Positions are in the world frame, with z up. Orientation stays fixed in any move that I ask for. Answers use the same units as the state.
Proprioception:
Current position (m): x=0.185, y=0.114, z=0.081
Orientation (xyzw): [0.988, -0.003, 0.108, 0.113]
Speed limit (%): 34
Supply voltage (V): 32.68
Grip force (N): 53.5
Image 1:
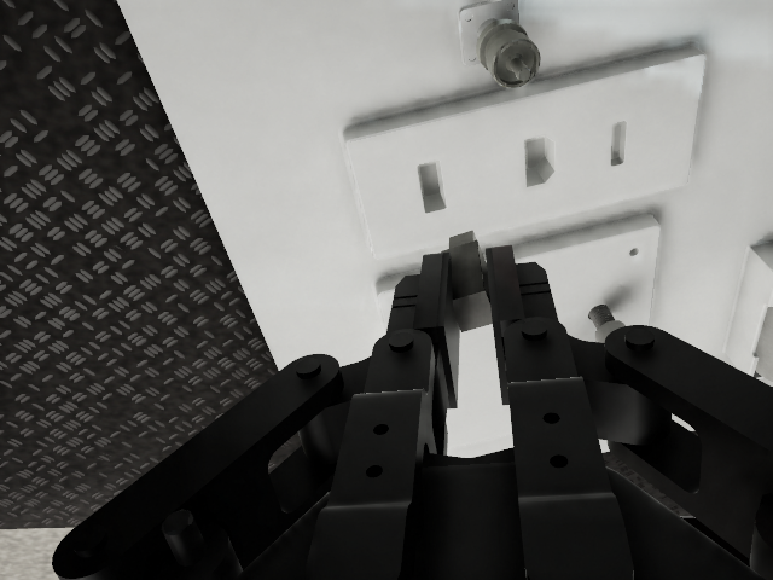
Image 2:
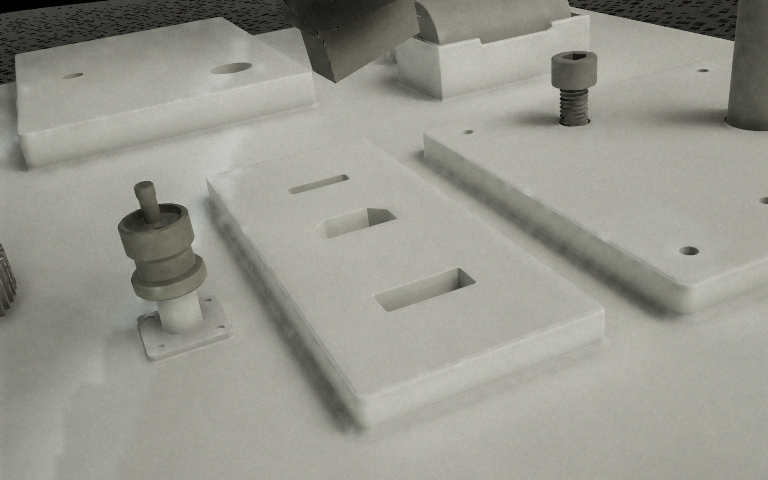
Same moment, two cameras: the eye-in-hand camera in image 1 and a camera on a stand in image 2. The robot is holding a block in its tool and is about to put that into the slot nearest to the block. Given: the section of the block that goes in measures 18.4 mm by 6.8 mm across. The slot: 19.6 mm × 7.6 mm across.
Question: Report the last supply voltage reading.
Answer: 32.68 V

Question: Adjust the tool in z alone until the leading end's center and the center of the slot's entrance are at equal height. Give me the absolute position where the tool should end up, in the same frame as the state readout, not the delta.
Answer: x=0.185, y=0.114, z=0.033
